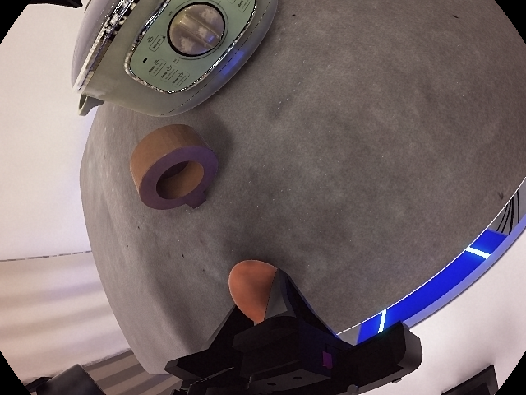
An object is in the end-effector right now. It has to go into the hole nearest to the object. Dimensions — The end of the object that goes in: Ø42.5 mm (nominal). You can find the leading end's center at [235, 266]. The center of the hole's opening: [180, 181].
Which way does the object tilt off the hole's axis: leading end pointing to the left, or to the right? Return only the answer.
left
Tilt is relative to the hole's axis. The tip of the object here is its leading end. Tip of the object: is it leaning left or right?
Left.
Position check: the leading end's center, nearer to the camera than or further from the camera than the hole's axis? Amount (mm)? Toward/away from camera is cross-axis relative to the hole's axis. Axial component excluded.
19.8 mm further
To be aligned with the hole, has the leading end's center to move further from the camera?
no
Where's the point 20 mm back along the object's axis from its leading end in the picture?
[253, 284]
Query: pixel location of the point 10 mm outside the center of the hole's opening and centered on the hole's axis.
[185, 190]
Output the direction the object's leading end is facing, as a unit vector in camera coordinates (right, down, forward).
[-0.72, -0.62, 0.30]
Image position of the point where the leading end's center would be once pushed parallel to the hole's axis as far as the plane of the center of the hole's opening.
[187, 192]
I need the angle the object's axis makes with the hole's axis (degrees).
10
